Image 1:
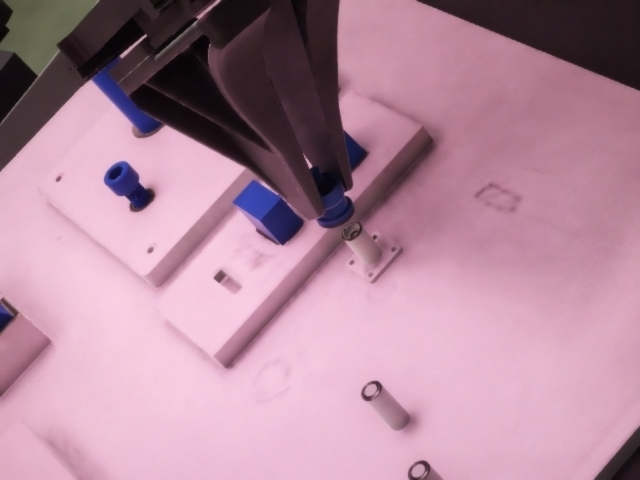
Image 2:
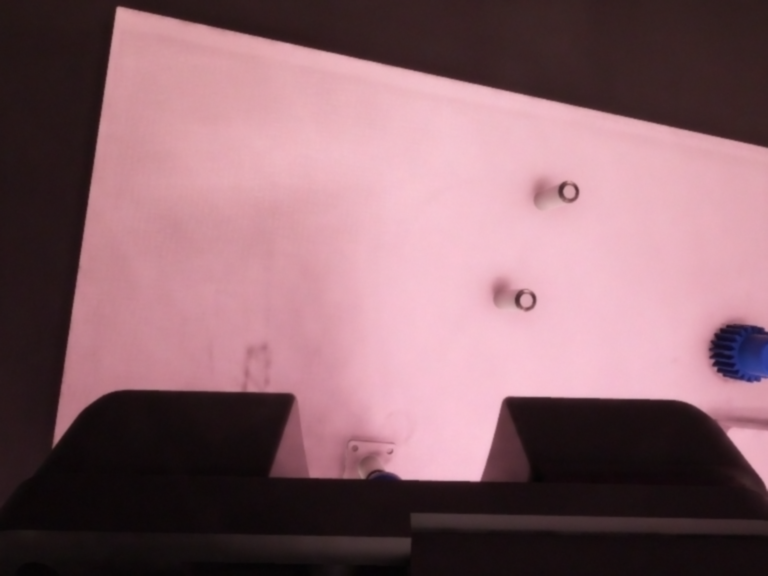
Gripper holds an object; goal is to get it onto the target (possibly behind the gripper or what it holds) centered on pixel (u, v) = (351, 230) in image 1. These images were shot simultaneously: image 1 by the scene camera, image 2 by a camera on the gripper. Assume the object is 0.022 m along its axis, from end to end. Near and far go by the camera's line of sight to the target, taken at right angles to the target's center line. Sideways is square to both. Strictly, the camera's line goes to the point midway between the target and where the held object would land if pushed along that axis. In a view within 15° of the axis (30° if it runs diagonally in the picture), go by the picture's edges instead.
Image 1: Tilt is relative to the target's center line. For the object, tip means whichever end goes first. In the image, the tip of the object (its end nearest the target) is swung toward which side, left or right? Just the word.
left
